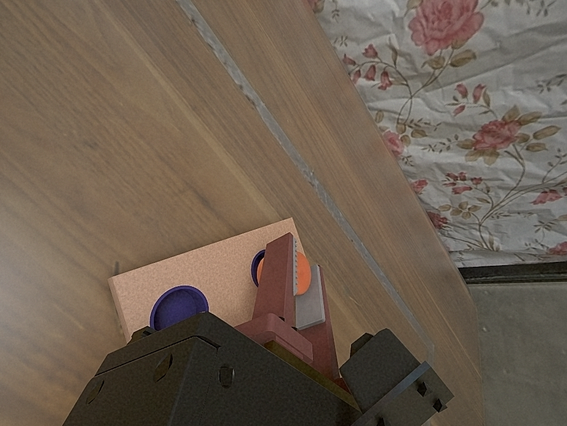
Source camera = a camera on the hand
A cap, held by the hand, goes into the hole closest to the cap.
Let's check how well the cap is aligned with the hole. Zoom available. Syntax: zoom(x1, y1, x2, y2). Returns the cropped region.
zoom(220, 230, 320, 330)
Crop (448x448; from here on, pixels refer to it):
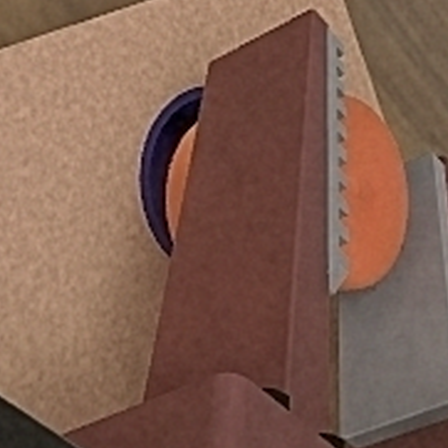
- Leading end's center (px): (229, 203)
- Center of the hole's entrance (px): (218, 179)
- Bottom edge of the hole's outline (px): (227, 267)
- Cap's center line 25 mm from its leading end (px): (359, 187)
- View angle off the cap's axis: 46.9°
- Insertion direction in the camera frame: [-0.66, 0.26, 0.71]
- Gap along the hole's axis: 11.0 mm
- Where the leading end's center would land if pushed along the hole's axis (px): (187, 207)
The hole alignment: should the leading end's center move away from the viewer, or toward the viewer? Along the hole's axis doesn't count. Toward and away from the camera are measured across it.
Away
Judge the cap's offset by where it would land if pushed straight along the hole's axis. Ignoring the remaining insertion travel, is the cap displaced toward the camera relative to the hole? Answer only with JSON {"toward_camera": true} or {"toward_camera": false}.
{"toward_camera": true}
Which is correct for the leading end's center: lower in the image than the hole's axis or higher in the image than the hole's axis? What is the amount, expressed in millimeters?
Lower, 3.8 mm
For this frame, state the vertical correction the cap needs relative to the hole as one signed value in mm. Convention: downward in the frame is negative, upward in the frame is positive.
+3.8 mm
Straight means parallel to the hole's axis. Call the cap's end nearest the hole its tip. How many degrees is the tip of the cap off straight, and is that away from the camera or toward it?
8.5°, toward the camera
